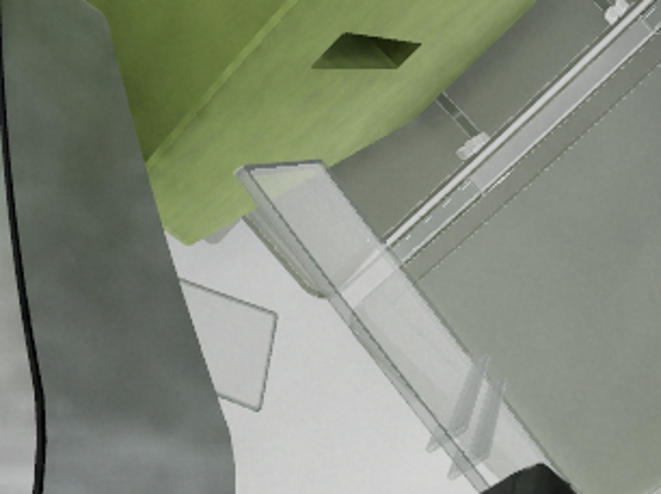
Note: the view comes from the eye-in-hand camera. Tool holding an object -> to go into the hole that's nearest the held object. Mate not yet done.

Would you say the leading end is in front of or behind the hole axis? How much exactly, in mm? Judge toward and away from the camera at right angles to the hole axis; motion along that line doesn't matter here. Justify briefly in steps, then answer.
Leading end at (283, 164), hole at (375, 53)
Gap along the axis ≈ 1.8 mm
Pushed straight in, it lands at (277, 157)
Its miss has a component of 11.4 px away from the viewer
Scale that way ≈ 1.26 px/mm
Offset = 11.4 / 1.26 = 9.0 mm
Answer: 9.0 mm behind
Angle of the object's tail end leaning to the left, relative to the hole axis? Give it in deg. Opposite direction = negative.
4
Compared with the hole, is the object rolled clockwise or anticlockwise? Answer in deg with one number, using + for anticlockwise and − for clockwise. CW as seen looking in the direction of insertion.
-6
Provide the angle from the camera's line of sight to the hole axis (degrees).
77
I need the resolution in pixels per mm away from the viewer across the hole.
1.5
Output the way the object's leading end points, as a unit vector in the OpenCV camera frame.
[-0.60, -0.79, 0.11]
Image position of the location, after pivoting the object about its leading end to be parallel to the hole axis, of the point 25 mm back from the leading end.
(377, 271)
